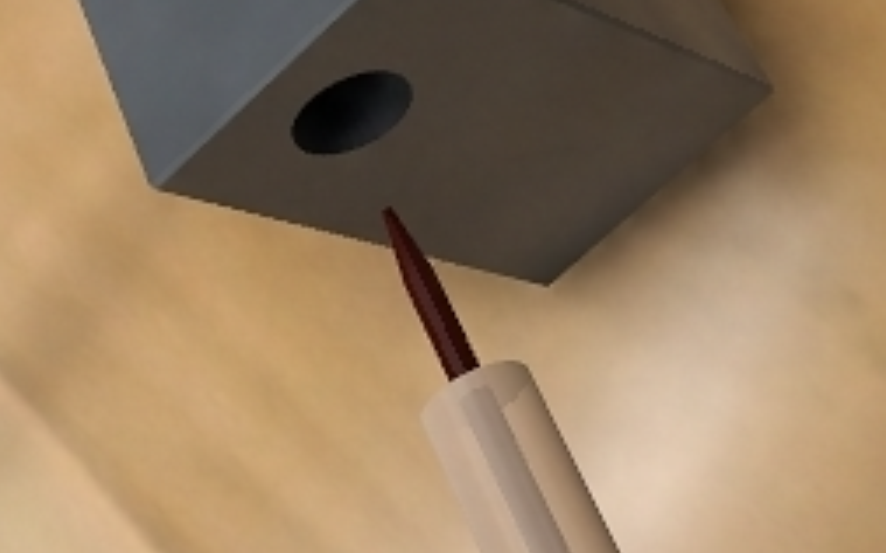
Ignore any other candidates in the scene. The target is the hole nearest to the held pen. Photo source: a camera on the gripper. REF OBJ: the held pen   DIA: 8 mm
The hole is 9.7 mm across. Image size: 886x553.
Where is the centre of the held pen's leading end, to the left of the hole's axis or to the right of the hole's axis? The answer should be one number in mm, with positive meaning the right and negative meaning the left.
-0.7
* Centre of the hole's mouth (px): x=352, y=113
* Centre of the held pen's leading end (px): x=387, y=210
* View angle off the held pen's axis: 60°
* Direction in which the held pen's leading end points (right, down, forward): [-0.43, -0.69, 0.58]
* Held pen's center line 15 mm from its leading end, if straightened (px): x=467, y=385
